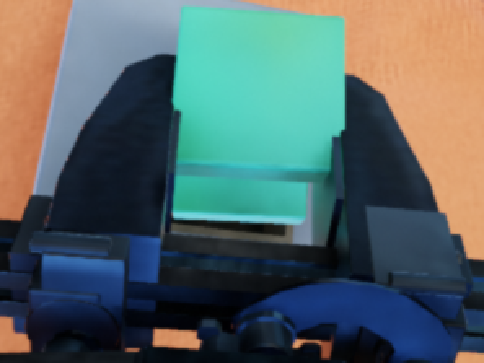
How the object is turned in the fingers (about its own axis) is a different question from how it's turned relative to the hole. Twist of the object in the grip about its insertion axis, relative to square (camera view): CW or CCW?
CCW
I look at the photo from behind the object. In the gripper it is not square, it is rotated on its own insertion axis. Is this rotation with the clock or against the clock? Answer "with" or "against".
against
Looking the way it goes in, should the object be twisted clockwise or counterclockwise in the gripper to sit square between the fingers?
It should be twisted clockwise in the gripper.
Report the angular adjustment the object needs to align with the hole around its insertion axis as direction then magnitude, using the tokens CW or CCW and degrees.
CW 2
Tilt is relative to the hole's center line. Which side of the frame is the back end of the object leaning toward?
Left
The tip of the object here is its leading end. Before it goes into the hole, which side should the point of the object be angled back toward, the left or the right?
It should be angled back toward the left.
